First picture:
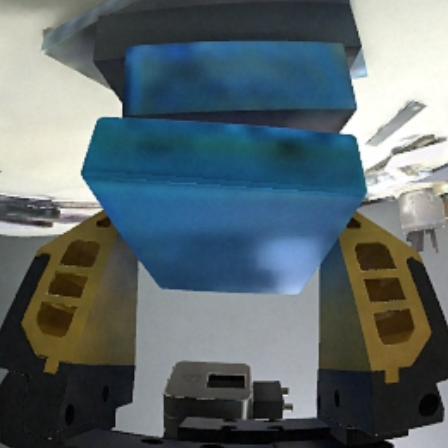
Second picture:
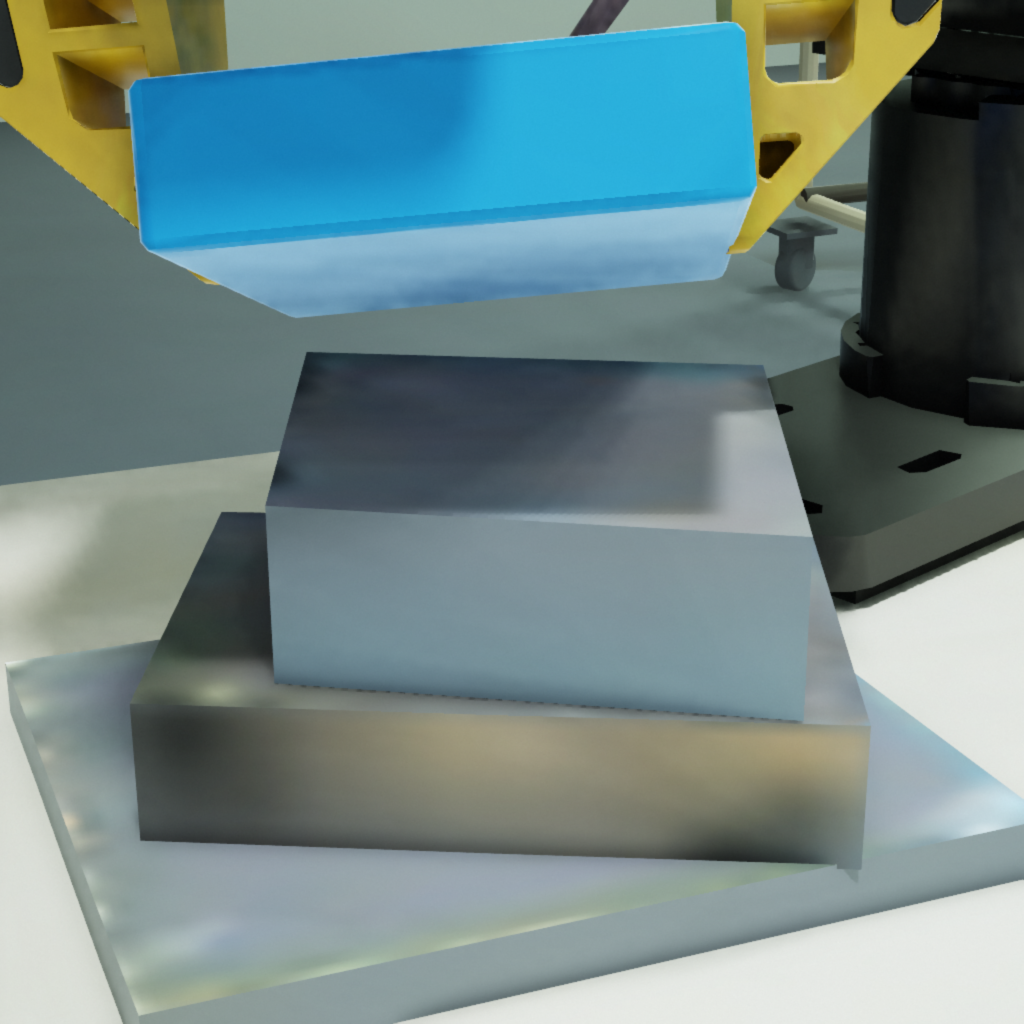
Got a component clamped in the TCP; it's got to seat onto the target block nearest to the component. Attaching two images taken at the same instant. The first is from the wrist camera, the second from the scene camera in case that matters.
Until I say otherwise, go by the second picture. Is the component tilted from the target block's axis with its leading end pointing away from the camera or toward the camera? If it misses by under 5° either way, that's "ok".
toward
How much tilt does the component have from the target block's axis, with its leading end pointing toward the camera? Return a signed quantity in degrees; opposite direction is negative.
20
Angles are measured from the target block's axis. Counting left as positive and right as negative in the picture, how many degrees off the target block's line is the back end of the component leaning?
4°
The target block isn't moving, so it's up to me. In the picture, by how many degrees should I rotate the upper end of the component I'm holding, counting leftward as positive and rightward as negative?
-4°
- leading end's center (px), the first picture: [228, 208]
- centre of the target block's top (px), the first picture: [243, 148]
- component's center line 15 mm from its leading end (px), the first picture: [227, 247]
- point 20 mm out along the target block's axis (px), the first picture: [247, 201]
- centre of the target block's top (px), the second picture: [527, 431]
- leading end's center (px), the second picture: [475, 270]
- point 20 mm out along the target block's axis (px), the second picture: [527, 286]
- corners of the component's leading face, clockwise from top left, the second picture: [119, 254], [758, 198], [725, 281], [287, 319]
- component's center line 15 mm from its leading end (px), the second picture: [466, 155]
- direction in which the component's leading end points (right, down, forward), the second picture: [0.08, 1.00, 0.02]
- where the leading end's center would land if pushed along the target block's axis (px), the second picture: [477, 432]
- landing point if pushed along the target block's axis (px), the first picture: [225, 149]
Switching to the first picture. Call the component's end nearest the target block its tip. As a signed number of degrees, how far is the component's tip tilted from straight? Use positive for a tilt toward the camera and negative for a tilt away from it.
-20°
